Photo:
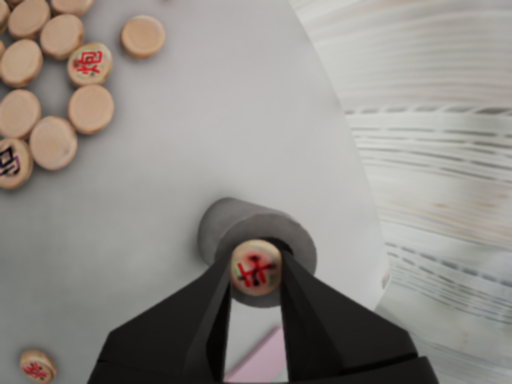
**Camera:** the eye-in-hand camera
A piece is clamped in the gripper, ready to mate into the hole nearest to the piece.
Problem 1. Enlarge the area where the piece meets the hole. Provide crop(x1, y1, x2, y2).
crop(180, 190, 330, 340)
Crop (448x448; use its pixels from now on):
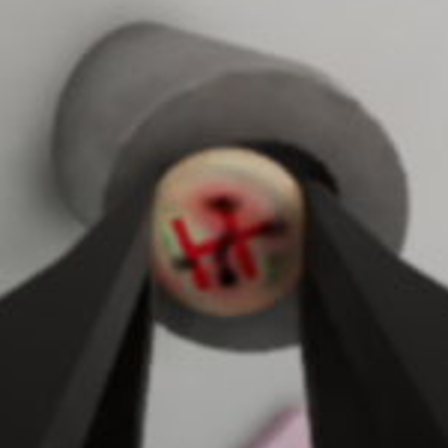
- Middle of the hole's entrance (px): (257, 223)
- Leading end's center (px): (227, 222)
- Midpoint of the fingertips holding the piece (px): (227, 211)
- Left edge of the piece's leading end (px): (149, 232)
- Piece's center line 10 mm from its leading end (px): (227, 241)
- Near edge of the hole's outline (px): (245, 140)
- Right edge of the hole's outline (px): (344, 210)
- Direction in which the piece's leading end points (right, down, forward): [-0.01, 0.00, 1.00]
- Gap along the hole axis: 4 mm
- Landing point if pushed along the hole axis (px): (226, 213)
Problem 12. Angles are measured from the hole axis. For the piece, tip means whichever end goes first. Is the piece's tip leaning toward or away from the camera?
It's leaning away from the camera.
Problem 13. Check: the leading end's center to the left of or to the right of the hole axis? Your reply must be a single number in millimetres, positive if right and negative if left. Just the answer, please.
-5
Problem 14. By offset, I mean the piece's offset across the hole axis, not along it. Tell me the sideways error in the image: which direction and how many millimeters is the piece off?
Left, 5 mm
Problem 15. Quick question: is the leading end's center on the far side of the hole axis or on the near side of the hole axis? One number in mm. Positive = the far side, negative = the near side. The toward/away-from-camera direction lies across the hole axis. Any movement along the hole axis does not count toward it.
-3
